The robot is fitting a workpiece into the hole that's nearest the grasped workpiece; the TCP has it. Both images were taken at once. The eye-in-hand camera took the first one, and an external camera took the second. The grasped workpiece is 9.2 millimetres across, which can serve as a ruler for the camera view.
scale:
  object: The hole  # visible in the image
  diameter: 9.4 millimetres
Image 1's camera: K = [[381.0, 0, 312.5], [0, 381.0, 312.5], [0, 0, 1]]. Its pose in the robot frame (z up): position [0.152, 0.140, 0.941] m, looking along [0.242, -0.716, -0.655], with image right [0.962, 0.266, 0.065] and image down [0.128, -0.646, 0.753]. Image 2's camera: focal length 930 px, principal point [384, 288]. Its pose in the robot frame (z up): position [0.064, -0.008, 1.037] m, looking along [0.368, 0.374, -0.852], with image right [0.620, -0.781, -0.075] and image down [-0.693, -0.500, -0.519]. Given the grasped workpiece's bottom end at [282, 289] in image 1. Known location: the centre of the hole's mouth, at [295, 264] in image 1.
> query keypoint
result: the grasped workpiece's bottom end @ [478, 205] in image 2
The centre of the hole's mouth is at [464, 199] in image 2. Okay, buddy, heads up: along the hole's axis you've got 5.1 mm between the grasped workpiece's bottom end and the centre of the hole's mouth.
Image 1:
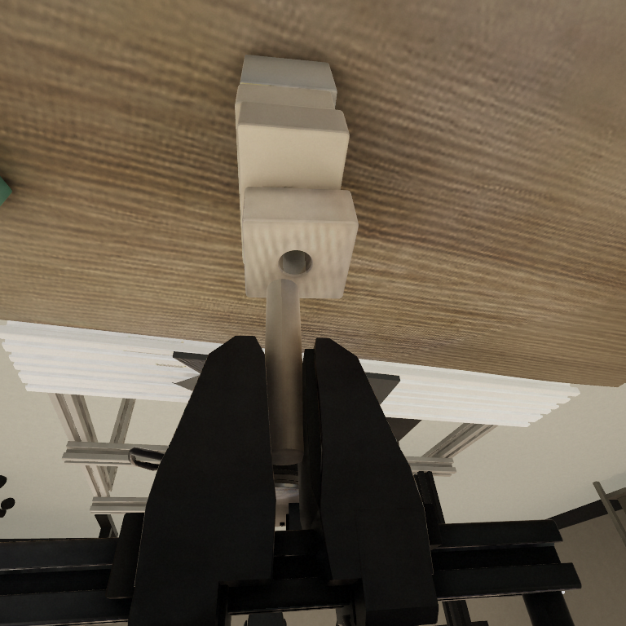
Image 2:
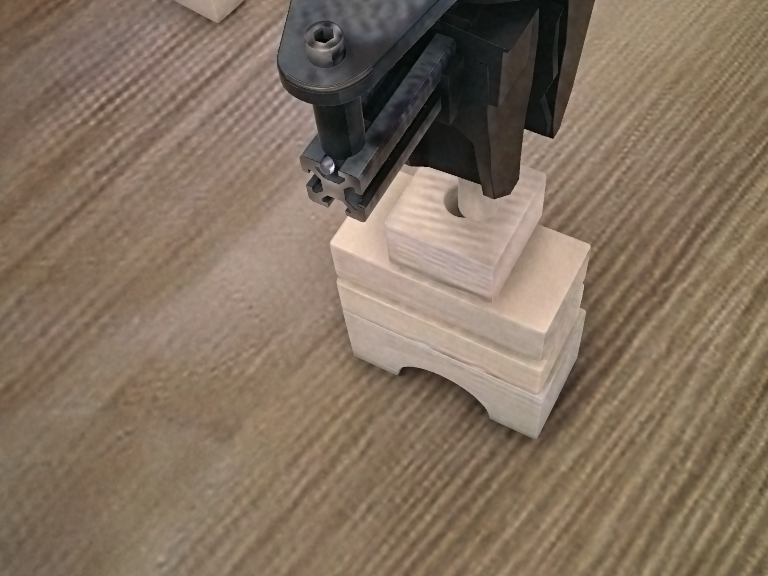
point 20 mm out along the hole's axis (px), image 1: [298, 317]
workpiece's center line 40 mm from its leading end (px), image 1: [284, 422]
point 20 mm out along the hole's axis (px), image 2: [464, 144]
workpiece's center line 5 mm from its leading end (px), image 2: [478, 192]
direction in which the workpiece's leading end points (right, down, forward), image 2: [0.07, 0.51, 0.86]
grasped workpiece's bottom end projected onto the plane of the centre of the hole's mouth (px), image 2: [478, 218]
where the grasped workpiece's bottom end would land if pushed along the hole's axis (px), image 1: [282, 277]
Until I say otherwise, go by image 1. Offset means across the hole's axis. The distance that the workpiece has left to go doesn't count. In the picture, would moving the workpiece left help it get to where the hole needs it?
No
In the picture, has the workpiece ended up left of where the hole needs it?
Yes
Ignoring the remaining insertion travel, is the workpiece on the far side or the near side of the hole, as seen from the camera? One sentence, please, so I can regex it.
It is on the far side.
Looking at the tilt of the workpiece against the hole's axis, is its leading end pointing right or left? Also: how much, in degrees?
0°
